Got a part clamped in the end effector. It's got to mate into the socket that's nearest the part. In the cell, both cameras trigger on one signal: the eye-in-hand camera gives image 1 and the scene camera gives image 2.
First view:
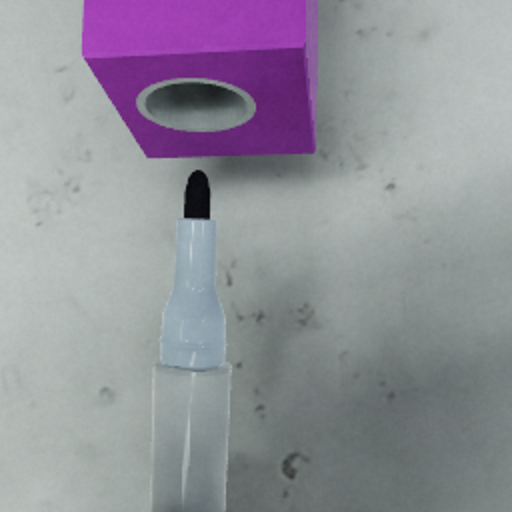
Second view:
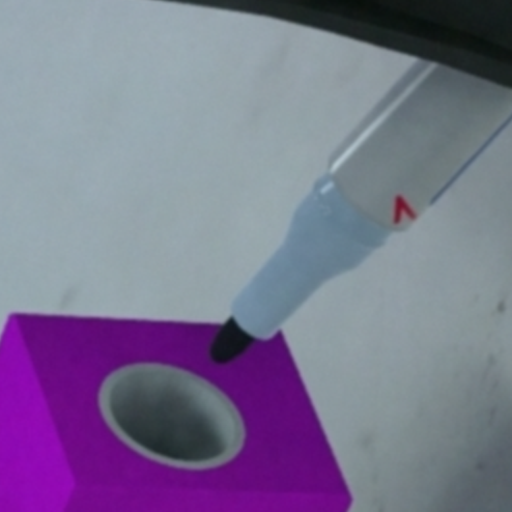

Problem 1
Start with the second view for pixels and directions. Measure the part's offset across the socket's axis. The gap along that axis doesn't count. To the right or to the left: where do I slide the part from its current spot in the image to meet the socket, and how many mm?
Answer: To the left, 2 mm
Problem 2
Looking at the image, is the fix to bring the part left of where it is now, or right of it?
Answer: The fix is to bring it left.
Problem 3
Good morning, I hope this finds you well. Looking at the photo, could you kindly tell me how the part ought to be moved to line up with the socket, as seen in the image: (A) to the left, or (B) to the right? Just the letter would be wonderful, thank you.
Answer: A
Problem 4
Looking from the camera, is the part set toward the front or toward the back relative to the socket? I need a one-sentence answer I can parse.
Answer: It is set toward the back.
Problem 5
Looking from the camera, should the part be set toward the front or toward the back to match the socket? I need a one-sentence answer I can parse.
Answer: It should be set toward the front.
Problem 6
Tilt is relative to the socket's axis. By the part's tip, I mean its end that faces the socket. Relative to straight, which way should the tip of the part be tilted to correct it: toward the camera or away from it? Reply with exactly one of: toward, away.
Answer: away
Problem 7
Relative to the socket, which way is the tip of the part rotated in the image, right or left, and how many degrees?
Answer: Left, 17 degrees
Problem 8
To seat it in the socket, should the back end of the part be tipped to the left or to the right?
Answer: left
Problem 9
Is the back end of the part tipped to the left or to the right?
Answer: right
